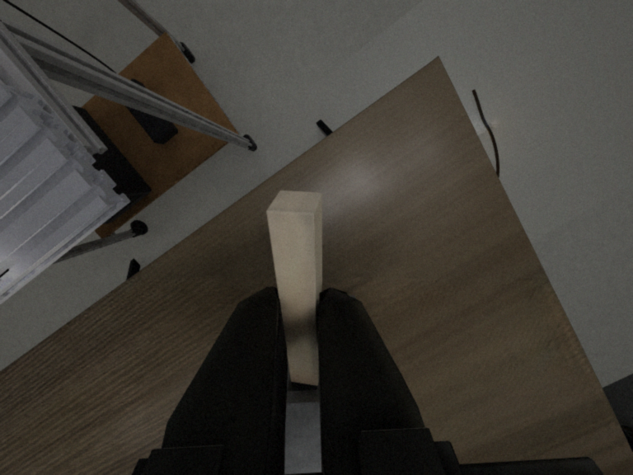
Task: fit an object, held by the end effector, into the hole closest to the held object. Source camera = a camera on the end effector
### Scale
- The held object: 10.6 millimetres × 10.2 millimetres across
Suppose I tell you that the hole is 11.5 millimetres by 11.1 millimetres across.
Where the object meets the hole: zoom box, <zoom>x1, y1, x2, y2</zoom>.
<zoom>160, 220, 380, 440</zoom>
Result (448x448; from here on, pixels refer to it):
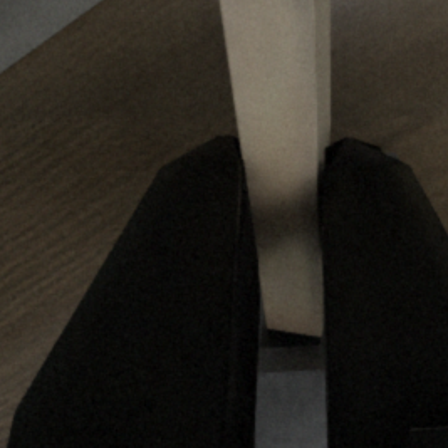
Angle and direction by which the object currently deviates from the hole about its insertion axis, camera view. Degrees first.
11° clockwise
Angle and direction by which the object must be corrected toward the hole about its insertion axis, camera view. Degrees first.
11° counterclockwise
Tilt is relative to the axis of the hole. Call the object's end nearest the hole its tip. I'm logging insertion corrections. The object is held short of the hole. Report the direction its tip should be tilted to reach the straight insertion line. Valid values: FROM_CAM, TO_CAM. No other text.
TO_CAM
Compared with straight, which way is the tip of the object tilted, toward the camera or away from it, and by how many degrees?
Away from the camera, 20°
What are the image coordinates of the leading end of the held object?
(300,303)
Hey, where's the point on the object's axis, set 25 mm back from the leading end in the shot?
(294,218)
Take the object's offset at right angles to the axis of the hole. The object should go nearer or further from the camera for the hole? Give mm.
Further, 2.7 mm.
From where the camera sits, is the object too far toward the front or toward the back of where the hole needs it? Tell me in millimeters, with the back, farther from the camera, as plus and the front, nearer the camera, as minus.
-2.7 mm
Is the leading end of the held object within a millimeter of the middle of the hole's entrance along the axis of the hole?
no
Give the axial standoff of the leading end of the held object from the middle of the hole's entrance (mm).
6.2
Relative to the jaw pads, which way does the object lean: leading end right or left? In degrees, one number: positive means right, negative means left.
0
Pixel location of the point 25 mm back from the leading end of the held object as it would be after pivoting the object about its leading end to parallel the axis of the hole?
(291,180)
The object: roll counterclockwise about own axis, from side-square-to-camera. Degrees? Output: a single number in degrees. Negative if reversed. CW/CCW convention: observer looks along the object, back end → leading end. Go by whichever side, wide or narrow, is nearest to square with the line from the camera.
-15
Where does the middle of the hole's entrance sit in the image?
(291,321)
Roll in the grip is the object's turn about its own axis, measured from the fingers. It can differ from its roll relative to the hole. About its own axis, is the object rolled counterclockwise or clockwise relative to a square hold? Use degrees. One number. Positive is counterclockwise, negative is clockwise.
-12
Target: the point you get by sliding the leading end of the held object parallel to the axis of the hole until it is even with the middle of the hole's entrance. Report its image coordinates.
(302,331)
